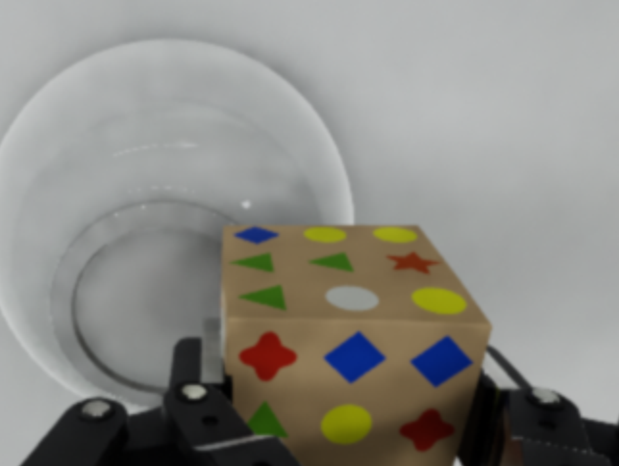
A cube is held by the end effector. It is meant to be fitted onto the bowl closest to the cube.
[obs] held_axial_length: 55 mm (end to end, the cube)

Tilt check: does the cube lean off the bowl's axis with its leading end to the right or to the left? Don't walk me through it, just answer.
Right
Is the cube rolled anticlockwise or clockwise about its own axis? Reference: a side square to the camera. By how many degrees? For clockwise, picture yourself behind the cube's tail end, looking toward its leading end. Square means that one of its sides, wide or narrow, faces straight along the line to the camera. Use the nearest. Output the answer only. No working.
19° clockwise
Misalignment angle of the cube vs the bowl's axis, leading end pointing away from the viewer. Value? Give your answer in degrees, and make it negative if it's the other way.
0
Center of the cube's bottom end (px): (311, 309)
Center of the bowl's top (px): (166, 316)
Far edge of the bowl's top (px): (188, 409)
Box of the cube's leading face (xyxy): [220, 222, 417, 383]
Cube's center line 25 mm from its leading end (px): (324, 353)
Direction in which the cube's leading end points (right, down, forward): [0.03, -0.50, 0.87]
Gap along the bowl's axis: 9.6 mm
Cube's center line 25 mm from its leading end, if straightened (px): (328, 352)
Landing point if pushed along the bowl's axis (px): (305, 294)
